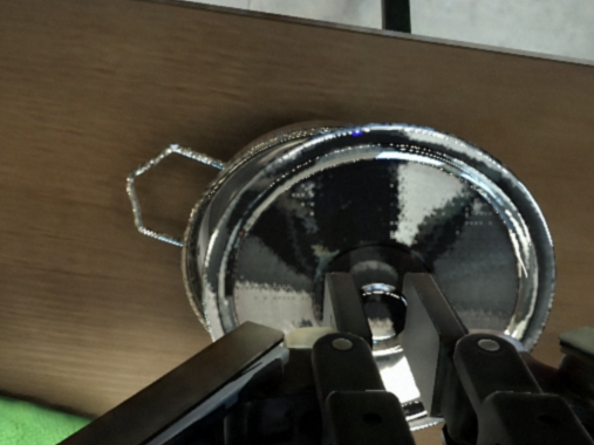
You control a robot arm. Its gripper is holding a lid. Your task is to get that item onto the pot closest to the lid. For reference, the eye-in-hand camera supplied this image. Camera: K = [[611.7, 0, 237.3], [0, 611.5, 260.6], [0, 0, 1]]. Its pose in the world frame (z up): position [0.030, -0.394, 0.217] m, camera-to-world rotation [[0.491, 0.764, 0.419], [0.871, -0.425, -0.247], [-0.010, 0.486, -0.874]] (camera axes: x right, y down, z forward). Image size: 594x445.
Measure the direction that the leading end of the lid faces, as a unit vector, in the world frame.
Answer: [0.11, 0.02, -0.99]

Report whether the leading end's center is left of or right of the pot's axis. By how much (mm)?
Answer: right, 12.3 mm

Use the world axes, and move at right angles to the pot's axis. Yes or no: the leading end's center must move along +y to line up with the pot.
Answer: no

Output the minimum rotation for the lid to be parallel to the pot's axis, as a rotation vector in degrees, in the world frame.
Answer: [-1, 6, 0]

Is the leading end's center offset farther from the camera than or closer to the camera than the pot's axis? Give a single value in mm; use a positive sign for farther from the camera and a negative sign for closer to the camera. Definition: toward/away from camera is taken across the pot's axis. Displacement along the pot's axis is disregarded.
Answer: -7.9

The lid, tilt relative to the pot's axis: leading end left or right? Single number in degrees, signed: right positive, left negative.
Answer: 2

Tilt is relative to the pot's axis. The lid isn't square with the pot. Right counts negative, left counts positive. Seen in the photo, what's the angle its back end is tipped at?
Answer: 2°

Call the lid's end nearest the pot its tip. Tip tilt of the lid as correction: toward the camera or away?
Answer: As correction, the tip should be tilted 6° toward the camera.

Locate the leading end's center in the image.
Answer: (372, 294)

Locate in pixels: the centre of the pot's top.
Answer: (323, 266)

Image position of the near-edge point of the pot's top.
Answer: (283, 133)

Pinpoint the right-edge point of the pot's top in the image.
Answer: (468, 226)

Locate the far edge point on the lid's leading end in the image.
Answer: (406, 427)

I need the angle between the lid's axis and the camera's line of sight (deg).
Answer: 28°

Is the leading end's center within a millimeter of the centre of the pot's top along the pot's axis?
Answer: no

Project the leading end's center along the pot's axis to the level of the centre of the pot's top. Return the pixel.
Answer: (352, 237)

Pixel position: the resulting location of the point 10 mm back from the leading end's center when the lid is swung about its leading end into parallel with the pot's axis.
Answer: (378, 313)
